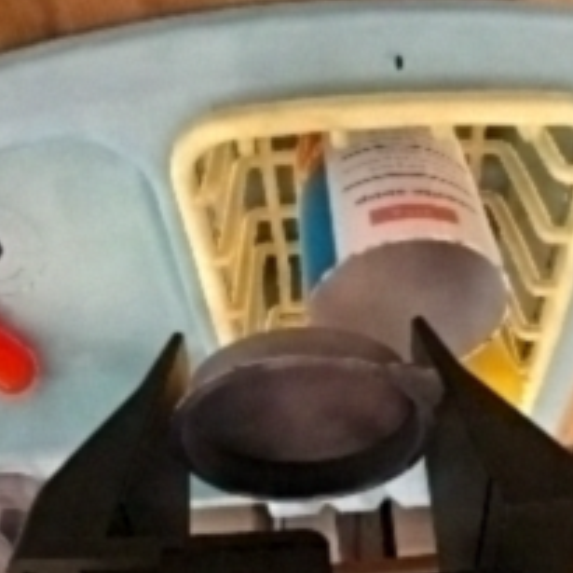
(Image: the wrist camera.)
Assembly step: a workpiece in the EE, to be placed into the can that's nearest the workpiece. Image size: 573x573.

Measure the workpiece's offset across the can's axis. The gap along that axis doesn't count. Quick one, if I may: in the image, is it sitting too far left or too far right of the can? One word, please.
left
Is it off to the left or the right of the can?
left
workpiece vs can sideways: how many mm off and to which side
32.3 mm, left
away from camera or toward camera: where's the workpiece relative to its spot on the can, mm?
toward camera, 8.6 mm
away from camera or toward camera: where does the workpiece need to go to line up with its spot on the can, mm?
away from camera, 8.6 mm
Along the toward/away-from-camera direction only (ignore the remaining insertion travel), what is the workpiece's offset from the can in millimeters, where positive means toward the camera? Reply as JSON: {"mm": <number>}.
{"mm": 8.6}
